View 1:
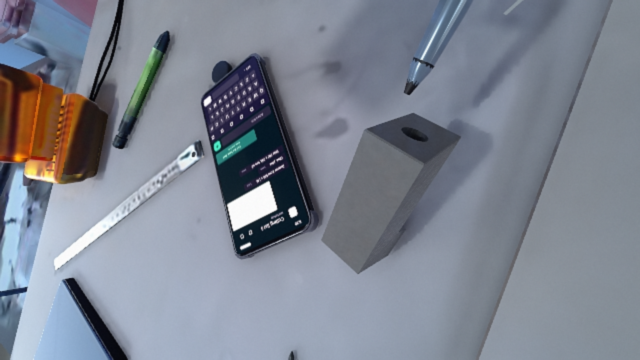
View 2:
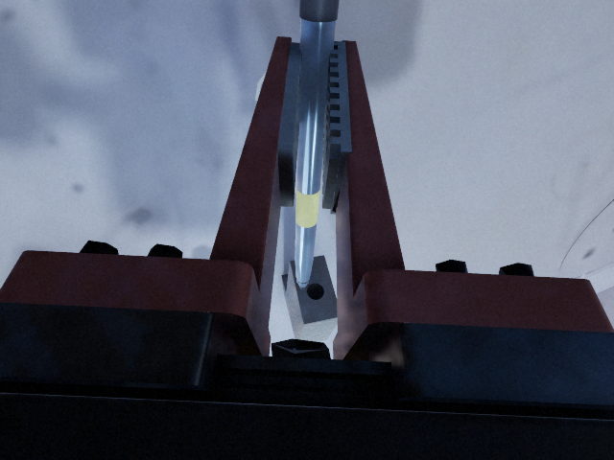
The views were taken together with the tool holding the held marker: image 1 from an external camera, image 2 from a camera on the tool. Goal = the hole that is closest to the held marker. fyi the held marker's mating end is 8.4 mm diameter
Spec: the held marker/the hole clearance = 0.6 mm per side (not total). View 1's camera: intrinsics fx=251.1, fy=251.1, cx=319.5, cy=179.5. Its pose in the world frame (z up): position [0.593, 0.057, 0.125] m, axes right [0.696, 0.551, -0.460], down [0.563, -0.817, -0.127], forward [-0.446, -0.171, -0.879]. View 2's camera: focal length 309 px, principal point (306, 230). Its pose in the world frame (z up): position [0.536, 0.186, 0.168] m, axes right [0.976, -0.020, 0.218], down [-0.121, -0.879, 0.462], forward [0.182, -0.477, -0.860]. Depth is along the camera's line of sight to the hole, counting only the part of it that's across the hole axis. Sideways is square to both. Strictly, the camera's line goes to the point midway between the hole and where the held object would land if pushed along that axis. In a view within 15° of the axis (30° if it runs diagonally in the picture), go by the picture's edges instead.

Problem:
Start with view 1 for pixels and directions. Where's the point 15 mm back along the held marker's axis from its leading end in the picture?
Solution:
(431, 46)
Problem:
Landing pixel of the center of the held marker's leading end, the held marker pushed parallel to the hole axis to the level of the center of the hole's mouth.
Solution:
(393, 123)
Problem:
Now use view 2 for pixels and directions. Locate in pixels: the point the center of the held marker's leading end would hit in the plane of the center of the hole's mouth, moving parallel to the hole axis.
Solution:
(300, 295)
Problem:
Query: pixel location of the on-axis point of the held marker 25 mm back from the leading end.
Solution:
(304, 259)
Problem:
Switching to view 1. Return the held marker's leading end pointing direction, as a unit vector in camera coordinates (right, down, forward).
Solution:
[-0.36, 0.82, 0.45]
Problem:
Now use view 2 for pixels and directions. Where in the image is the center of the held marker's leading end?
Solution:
(302, 288)
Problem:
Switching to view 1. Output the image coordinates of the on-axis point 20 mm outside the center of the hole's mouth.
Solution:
(446, 75)
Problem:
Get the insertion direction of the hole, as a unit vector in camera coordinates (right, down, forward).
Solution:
[-0.24, 0.77, 0.59]
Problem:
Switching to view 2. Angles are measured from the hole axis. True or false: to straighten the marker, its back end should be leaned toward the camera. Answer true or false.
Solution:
true
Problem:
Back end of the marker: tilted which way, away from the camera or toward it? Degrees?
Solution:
Away from the camera, 10°
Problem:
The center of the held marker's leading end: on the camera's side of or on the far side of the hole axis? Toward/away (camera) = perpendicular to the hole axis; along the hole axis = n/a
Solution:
camera's side
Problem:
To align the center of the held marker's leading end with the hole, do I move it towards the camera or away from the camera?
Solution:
away
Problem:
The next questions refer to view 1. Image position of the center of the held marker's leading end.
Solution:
(406, 94)
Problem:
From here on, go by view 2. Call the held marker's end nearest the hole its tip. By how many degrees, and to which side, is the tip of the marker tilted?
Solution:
6° to the right
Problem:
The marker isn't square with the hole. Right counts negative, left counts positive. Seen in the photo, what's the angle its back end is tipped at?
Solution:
6°
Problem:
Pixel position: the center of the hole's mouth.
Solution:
(315, 291)
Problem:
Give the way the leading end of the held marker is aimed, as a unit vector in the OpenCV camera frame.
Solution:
[-0.04, 0.68, 0.74]
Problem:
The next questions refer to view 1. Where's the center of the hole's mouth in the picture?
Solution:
(414, 134)
